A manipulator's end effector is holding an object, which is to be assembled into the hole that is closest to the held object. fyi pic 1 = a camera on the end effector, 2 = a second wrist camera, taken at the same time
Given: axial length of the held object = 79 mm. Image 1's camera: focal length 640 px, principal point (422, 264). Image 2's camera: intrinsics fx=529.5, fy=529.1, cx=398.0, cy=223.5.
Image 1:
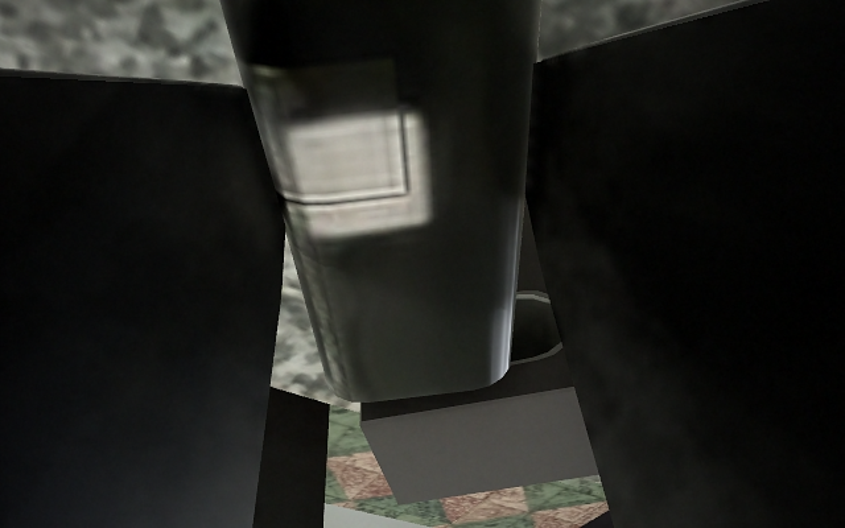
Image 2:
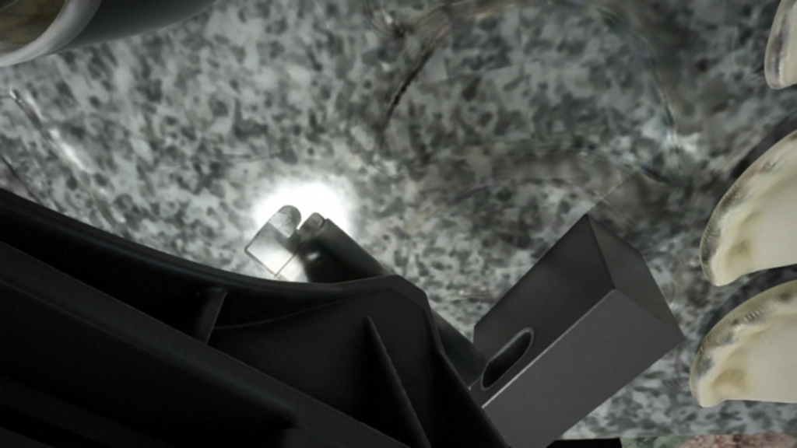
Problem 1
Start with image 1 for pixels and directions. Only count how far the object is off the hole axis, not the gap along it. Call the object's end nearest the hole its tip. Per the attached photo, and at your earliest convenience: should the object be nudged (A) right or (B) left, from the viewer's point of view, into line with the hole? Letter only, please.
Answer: A

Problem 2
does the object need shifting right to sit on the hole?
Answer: yes

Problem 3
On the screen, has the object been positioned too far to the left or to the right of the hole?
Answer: It has been positioned too far to the left.

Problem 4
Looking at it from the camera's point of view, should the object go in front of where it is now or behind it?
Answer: behind

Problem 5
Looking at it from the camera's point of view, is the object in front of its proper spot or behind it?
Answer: front

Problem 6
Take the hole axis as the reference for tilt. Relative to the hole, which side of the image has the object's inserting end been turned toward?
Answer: Left

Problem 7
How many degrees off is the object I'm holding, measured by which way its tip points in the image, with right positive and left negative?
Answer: -8°

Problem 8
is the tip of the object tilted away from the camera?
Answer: yes

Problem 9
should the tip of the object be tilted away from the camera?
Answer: no

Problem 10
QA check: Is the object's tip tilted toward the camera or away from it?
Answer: The tip is tilted 2° away from the camera.
